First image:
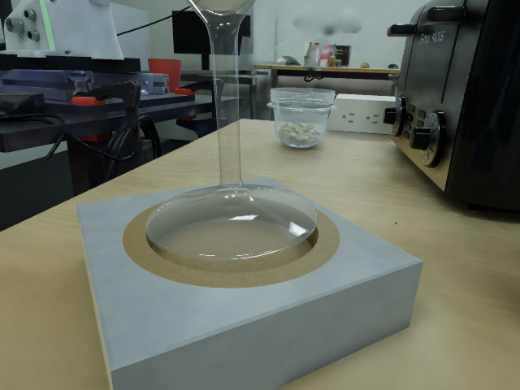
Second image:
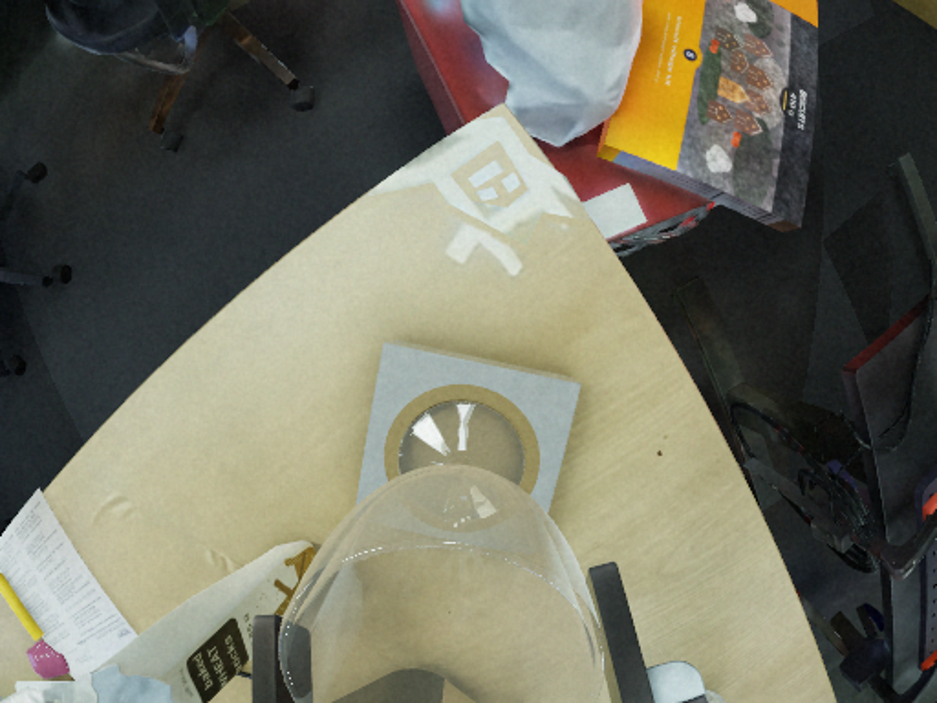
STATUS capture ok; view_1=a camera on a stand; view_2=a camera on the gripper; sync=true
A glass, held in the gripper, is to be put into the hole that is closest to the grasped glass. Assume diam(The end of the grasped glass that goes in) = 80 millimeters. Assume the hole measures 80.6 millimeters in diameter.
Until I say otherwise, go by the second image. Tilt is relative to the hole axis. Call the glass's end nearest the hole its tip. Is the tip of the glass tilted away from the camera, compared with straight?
Yes
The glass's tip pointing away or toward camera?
away
